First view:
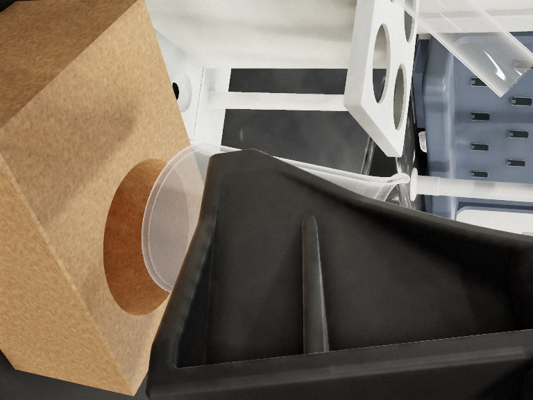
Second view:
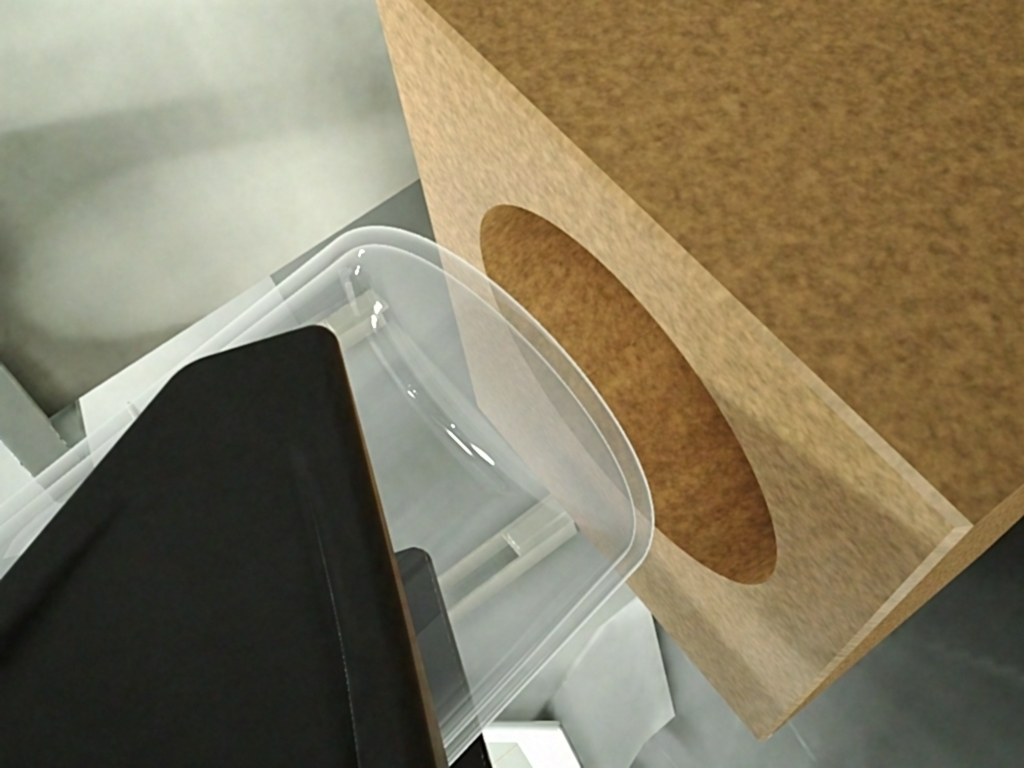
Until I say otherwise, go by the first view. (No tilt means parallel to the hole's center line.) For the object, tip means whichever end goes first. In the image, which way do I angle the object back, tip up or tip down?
Tip down
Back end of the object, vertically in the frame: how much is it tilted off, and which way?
8°, down
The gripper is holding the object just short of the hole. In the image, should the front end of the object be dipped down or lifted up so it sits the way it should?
down
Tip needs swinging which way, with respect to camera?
Toward the camera.
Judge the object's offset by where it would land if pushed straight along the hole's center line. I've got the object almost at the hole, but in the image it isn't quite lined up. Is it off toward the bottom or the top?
top
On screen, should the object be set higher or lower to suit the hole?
lower
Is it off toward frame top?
Yes
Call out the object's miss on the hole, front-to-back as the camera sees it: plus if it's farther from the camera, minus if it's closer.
+5.0 mm
